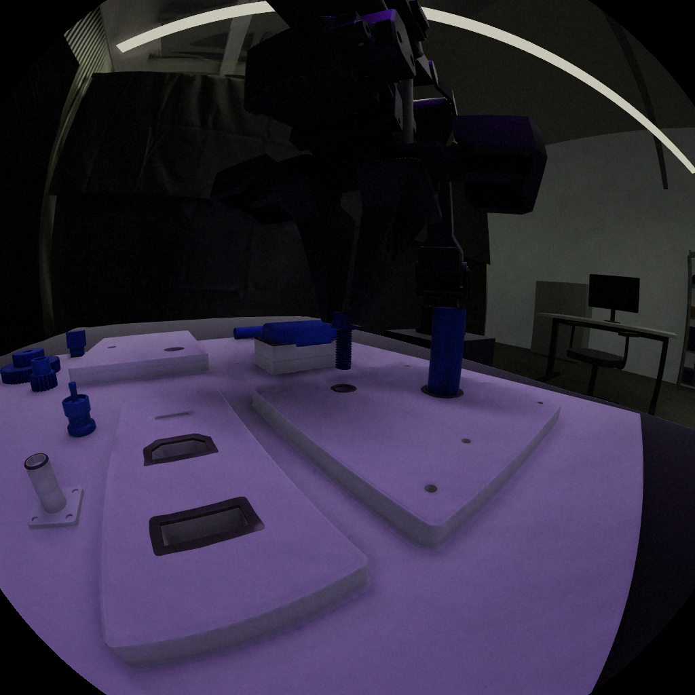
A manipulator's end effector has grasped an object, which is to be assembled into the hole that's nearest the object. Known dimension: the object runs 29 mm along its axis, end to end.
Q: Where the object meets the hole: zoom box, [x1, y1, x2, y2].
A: [270, 270, 400, 400]
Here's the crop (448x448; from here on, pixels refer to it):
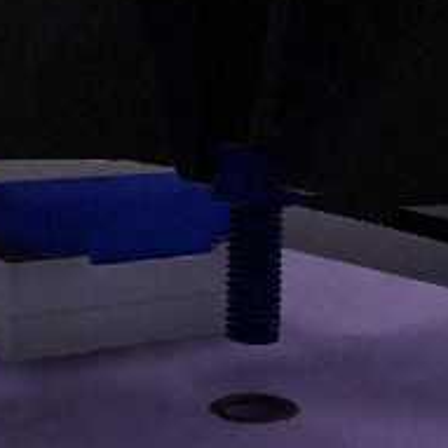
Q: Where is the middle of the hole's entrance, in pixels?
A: (254, 407)
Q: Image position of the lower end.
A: (252, 339)
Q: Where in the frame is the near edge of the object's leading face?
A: (252, 346)
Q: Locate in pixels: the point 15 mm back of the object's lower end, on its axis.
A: (256, 239)
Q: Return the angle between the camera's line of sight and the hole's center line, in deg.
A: 71
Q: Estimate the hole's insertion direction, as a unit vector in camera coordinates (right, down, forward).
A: [-0.02, 0.98, 0.19]
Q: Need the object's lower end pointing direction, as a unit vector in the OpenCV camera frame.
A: [-0.05, 0.98, 0.17]
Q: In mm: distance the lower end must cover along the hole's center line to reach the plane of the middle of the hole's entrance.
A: 7.7 mm
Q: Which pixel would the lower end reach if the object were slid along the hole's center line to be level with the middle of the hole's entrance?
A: (251, 388)
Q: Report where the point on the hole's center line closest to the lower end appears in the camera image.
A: (255, 355)
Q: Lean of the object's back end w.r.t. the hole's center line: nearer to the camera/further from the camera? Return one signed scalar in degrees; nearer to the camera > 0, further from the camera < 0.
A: -1
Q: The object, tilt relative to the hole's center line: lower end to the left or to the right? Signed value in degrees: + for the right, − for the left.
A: -1
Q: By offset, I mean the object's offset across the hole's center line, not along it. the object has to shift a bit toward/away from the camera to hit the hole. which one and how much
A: toward, 9.0 mm
